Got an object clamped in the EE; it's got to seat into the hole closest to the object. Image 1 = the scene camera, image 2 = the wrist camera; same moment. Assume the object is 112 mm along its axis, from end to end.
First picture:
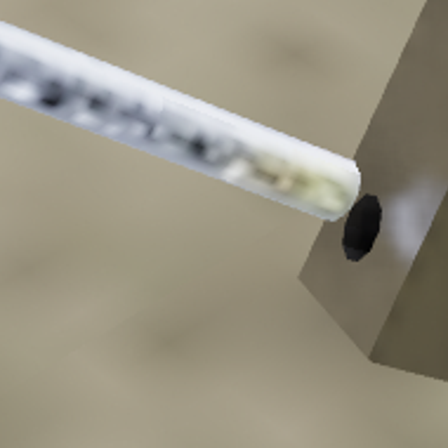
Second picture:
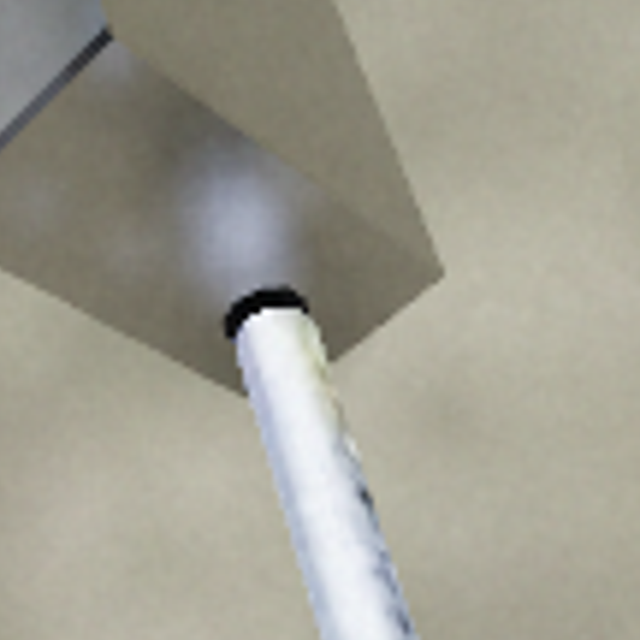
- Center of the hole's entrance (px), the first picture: [361, 227]
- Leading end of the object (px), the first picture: [343, 192]
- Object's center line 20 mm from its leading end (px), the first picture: [168, 124]
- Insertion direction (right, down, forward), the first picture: [0.76, 0.28, 0.58]
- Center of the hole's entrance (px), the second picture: [265, 318]
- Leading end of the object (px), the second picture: [273, 332]
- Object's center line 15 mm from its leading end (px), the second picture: [322, 488]
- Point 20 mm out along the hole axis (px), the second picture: [336, 527]
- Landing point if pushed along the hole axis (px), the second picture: [256, 283]
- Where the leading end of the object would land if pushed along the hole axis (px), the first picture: [385, 204]

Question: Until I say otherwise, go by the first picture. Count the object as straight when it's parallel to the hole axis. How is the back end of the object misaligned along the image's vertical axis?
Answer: Tilted up

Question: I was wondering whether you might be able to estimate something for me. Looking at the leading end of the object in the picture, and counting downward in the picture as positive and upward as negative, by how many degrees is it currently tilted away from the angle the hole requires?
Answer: +3°

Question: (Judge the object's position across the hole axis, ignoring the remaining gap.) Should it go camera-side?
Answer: No.

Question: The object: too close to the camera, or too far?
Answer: Too close

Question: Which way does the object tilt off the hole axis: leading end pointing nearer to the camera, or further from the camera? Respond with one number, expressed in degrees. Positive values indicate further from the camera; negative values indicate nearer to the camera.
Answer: 2

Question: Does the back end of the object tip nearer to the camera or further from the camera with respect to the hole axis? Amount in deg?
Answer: 2° nearer
